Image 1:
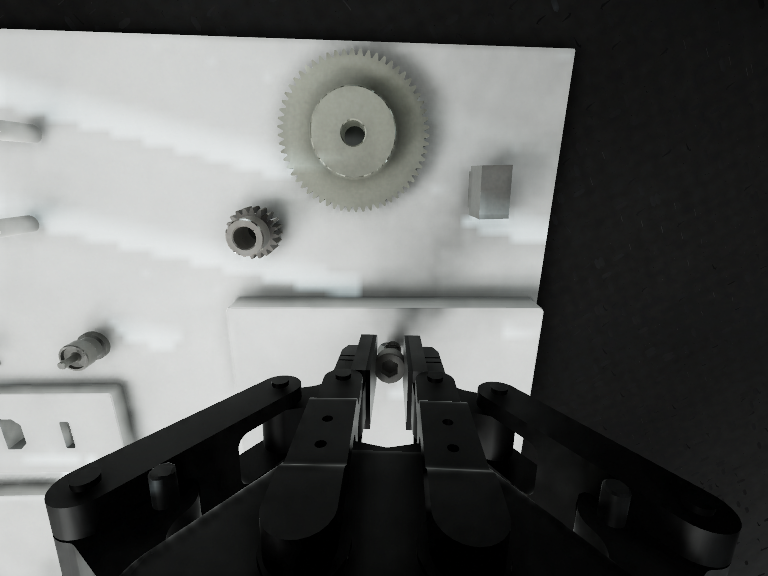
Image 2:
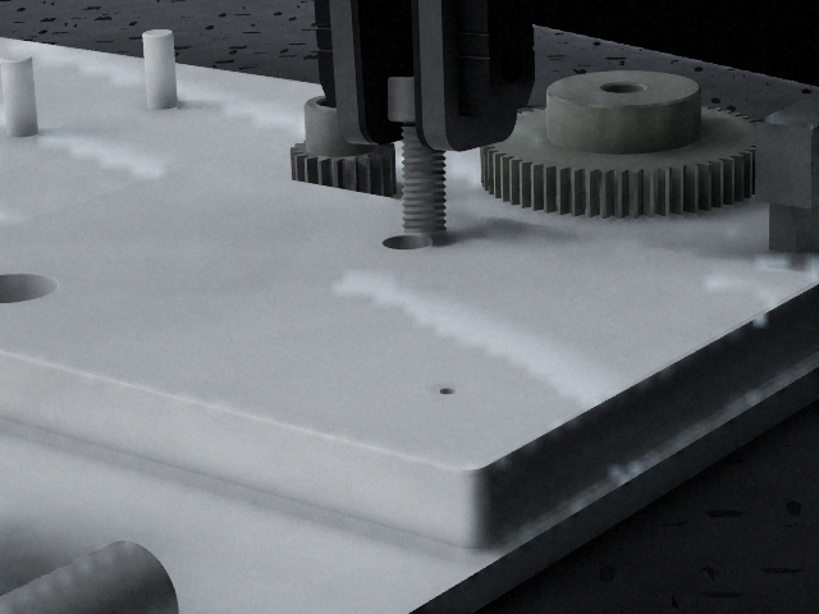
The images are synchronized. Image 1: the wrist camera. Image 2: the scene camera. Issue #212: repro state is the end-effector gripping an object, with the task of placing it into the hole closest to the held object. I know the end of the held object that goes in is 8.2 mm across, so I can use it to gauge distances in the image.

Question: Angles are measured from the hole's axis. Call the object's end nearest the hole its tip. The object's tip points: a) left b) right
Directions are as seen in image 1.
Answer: b
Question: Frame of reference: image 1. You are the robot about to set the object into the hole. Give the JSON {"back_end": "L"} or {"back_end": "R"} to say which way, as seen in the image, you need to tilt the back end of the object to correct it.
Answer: {"back_end": "R"}
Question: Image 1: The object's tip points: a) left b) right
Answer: b
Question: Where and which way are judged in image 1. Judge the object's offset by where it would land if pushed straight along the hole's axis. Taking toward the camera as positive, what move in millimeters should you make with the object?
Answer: -1.5 mm
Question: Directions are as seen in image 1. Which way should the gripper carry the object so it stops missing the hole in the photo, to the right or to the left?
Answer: It should carry it to the left.
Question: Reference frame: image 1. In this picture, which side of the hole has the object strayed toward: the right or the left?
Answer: It has strayed toward the right.
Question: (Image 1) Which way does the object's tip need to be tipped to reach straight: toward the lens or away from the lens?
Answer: Toward the lens, by 12°.
